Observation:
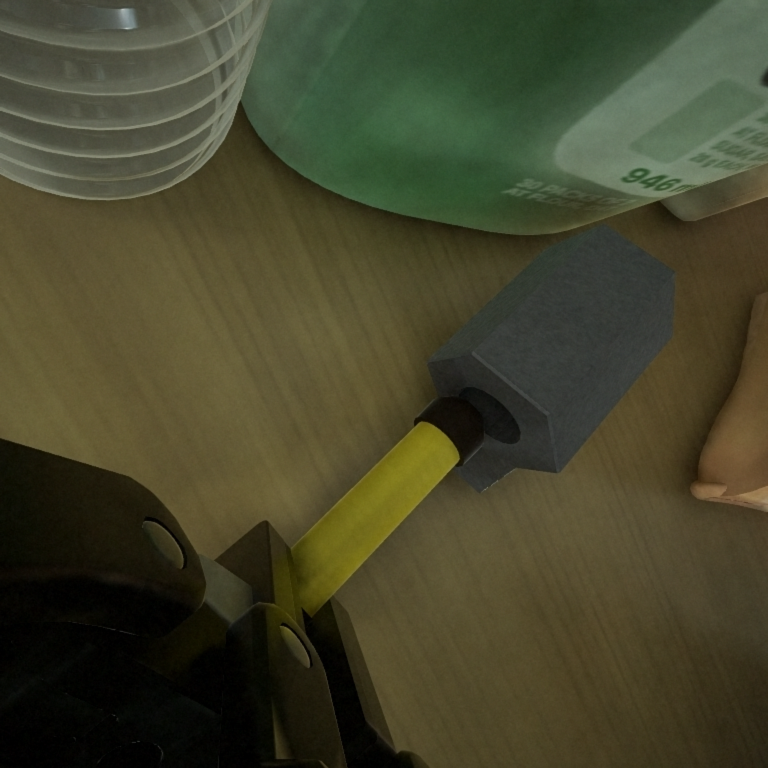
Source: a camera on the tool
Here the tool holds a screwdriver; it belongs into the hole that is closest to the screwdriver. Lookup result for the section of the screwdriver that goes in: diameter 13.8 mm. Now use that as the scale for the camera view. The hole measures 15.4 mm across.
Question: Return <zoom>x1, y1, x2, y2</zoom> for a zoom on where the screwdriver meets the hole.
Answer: <zoom>270, 270, 560, 560</zoom>
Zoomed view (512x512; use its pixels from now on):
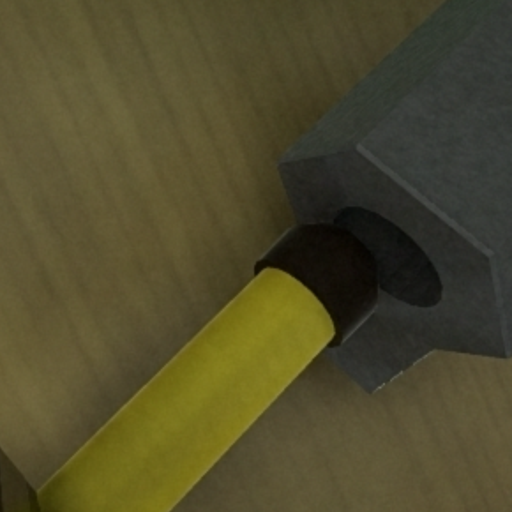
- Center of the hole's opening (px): [386, 257]
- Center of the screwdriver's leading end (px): [346, 253]
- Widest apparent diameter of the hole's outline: 136 px
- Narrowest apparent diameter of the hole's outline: 59 px
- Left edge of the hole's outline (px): [336, 211]
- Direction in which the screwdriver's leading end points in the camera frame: [0.69, -0.62, 0.37]
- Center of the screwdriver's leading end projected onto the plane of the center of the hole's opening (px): [353, 246]

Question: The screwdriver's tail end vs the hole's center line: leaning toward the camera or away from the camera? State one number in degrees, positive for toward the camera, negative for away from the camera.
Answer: +1

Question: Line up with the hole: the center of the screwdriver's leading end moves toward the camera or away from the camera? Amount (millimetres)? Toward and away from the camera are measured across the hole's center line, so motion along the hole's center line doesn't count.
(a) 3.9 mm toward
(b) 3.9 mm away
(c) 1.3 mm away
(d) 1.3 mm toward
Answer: a

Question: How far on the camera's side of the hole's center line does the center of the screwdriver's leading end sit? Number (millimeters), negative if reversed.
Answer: -3.9
